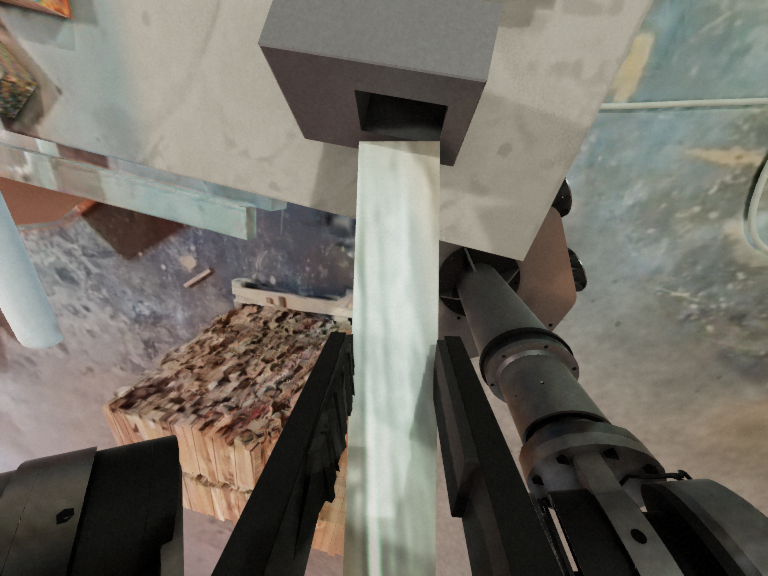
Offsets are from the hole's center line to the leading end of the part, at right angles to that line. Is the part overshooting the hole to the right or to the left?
right
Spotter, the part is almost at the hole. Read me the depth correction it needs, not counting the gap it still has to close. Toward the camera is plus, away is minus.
+16.0 mm
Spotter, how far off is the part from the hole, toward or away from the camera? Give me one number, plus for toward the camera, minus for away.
-16.0 mm
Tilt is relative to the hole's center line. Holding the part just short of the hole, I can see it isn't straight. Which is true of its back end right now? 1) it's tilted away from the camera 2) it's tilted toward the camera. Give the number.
1
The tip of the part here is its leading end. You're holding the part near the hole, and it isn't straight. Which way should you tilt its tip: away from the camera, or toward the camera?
away
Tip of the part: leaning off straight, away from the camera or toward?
Toward
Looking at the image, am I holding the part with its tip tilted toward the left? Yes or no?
Yes
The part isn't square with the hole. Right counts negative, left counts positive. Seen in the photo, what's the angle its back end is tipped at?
-12°
